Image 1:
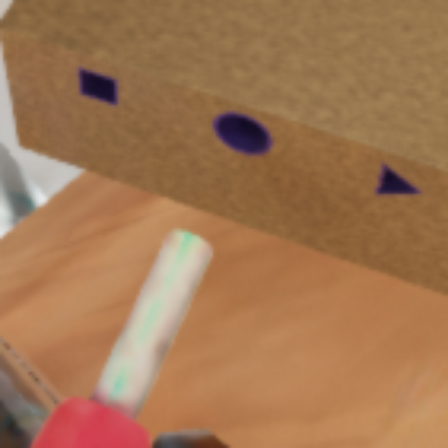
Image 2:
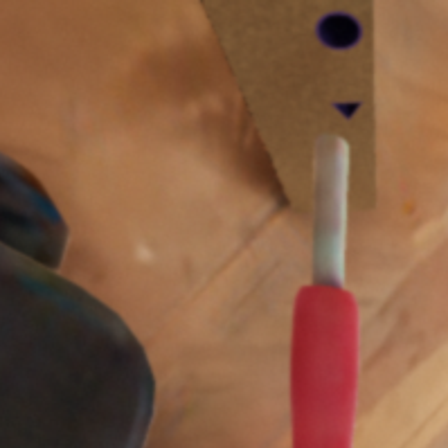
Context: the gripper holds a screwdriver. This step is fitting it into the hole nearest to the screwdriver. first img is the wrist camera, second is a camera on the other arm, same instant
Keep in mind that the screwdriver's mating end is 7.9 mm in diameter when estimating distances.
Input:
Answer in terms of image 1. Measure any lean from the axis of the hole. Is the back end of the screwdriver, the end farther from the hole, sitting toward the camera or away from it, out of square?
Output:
Away from it
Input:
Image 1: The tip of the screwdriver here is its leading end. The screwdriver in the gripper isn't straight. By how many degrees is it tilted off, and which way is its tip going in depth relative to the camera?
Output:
8°, tip toward the camera
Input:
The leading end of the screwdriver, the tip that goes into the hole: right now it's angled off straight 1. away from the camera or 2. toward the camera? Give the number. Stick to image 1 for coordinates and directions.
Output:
2
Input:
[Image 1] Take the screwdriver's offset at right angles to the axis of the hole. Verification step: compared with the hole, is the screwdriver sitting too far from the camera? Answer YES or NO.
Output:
YES
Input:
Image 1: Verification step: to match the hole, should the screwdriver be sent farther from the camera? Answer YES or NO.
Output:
NO
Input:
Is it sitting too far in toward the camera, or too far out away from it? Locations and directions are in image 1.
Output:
Too far out away from it
